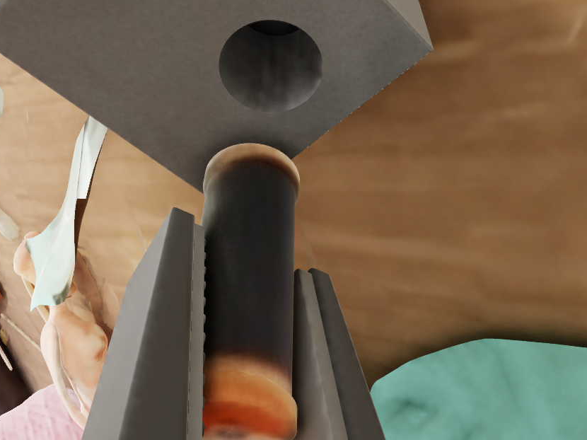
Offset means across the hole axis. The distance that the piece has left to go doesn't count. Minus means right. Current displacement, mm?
2.1 mm
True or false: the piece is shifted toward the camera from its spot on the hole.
False
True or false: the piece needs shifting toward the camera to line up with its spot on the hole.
True
